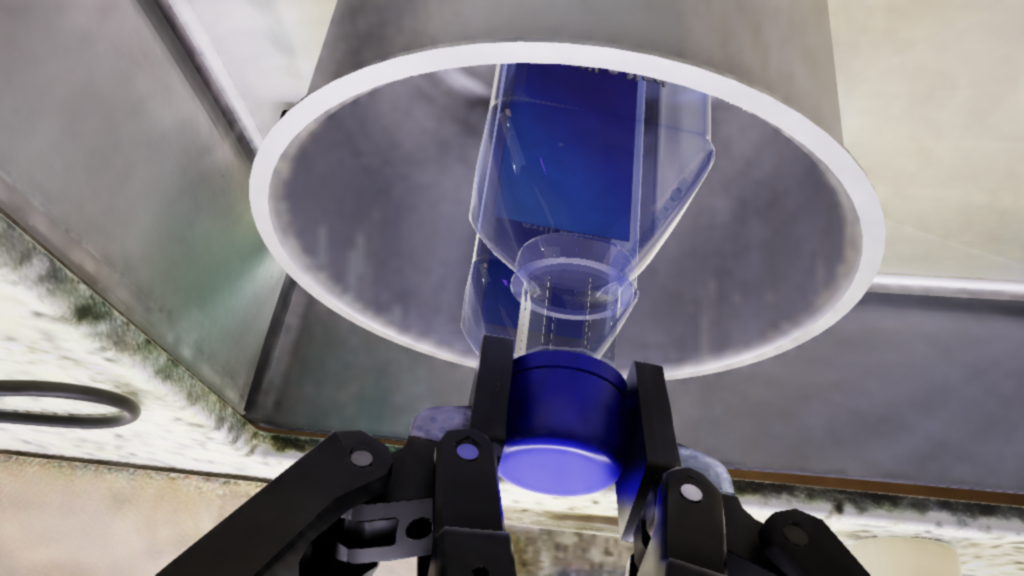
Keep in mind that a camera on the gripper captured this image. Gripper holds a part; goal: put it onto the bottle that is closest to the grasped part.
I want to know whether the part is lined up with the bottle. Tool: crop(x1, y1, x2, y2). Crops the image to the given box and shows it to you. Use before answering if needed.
crop(420, 260, 660, 500)
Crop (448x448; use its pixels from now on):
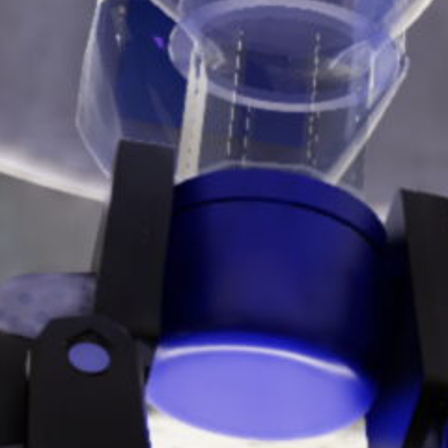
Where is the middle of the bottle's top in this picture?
(269, 200)
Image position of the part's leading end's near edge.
(272, 169)
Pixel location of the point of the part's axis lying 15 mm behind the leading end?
(256, 341)
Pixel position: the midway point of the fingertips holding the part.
(264, 232)
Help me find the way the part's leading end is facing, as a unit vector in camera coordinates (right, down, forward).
[0.12, -0.77, 0.62]
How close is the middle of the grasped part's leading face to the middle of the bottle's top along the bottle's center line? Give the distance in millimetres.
5.3 mm
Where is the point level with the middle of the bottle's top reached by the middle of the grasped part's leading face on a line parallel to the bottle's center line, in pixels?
(269, 199)
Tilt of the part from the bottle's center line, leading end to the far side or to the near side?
Far side
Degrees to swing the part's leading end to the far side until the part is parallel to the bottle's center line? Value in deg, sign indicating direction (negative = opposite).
-10
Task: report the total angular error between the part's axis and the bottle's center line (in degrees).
10
